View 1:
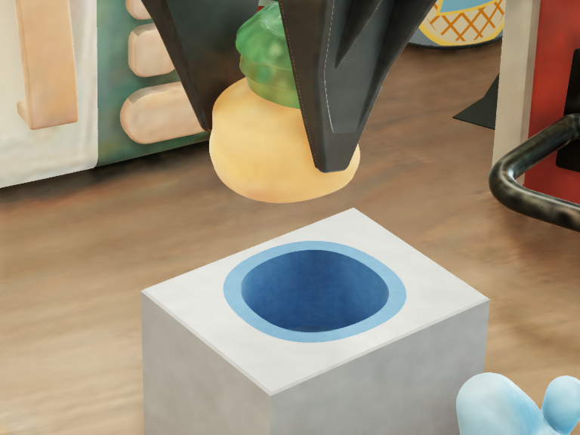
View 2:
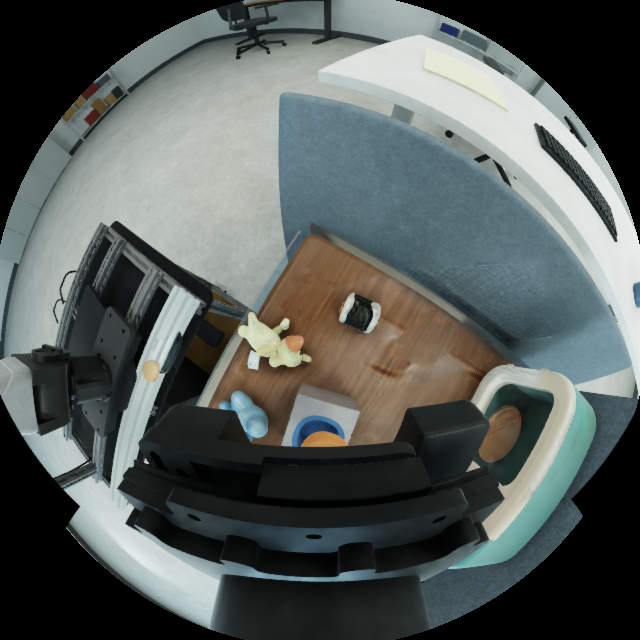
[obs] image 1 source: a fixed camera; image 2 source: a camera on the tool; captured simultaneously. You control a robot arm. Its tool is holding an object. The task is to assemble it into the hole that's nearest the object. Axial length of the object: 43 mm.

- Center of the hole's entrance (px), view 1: (314, 290)
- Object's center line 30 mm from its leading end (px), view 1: (287, 65)
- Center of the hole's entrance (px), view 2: (318, 439)
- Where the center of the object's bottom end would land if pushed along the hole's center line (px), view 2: (324, 432)
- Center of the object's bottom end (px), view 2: (324, 452)
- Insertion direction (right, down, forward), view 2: [0.02, 0.09, 1.00]
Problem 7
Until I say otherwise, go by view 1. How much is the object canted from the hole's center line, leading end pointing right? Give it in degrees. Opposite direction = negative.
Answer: -1
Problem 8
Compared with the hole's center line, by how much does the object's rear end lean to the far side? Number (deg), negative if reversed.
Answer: +1
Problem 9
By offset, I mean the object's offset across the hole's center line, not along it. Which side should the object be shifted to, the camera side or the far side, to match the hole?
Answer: The far side, 3 mm.
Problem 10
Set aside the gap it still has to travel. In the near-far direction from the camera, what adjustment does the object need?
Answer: Move it farther from the camera.
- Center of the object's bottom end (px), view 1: (282, 168)
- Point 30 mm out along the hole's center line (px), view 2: (317, 455)
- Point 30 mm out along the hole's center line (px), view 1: (316, 195)
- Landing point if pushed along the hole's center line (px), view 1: (280, 295)
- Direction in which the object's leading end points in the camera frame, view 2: [0.03, 0.07, 1.00]
